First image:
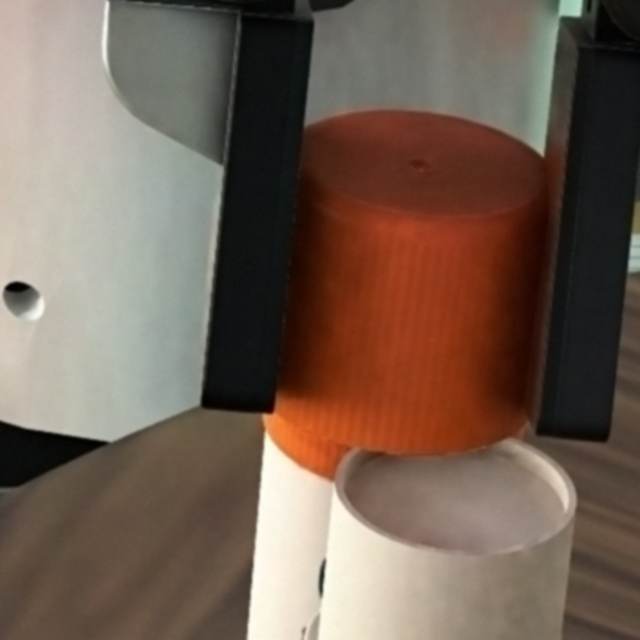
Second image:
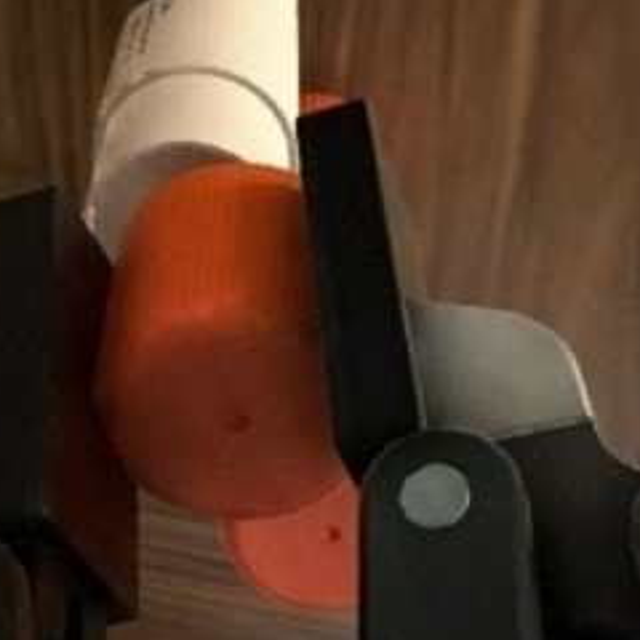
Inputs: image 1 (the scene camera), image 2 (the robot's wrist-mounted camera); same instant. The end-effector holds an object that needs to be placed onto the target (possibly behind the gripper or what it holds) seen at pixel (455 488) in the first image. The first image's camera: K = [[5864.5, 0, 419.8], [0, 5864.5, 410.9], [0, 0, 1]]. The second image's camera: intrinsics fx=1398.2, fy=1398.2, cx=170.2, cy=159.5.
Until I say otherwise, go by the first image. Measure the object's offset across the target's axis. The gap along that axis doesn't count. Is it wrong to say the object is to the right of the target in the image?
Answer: Yes

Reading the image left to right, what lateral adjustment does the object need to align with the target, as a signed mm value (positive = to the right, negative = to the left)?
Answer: +7 mm

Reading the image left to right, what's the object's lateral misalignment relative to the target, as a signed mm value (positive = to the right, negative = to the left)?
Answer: -7 mm

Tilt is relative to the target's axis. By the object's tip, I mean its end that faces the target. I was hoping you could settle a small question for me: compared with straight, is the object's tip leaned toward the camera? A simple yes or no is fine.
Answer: Yes

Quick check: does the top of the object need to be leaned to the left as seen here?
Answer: Yes.
